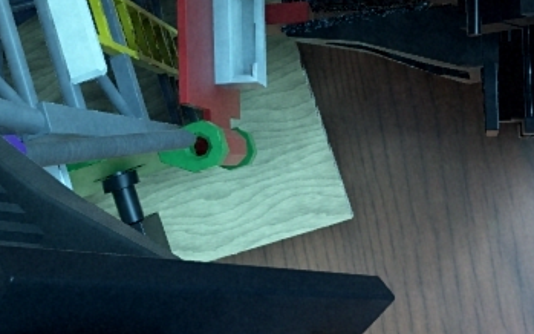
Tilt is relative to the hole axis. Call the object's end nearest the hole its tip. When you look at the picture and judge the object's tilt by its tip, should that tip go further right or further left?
The tip should go further left.

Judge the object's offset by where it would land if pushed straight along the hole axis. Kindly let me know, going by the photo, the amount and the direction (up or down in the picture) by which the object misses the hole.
Up, 2.2 mm

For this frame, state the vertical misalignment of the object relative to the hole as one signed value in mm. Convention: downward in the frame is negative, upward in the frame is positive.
+2.2 mm

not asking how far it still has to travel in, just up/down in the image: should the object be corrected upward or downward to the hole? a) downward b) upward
a

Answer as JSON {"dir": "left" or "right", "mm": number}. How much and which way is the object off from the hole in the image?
{"dir": "right", "mm": 3.3}

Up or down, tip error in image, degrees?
Up 5°
